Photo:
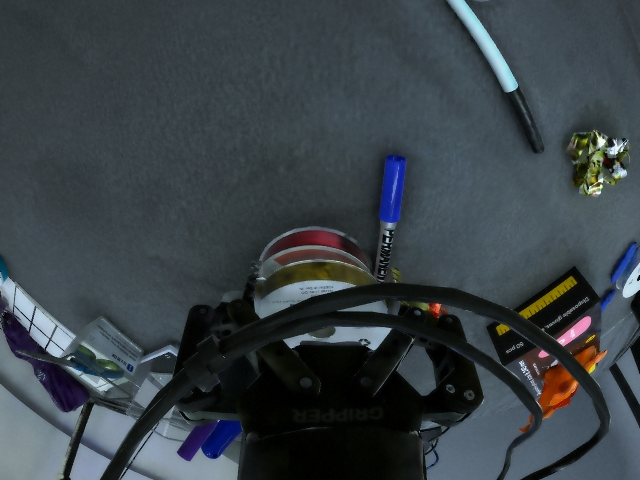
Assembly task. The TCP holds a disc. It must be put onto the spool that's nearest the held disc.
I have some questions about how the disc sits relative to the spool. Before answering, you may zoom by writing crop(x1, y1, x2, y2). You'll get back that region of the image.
crop(200, 180, 420, 400)
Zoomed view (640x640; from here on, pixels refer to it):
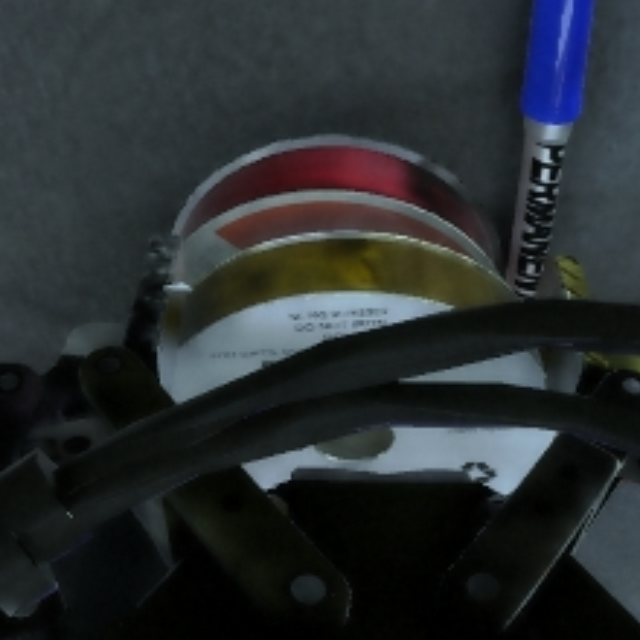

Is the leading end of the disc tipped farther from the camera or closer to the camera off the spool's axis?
closer

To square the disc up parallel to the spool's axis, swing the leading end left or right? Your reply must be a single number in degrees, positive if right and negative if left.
1.0

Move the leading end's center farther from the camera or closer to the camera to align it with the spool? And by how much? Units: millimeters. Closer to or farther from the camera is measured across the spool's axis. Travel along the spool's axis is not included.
farther, 1.5 mm
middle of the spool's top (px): [330, 341]
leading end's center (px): [349, 374]
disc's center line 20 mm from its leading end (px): [348, 436]
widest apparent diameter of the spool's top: 361 px
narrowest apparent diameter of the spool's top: 255 px
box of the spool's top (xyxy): [152, 195, 512, 450]
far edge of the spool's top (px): [326, 451]
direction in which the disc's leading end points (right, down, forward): [0.01, -0.59, 0.80]
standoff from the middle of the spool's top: 13.2 mm
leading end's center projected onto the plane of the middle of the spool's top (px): [350, 338]
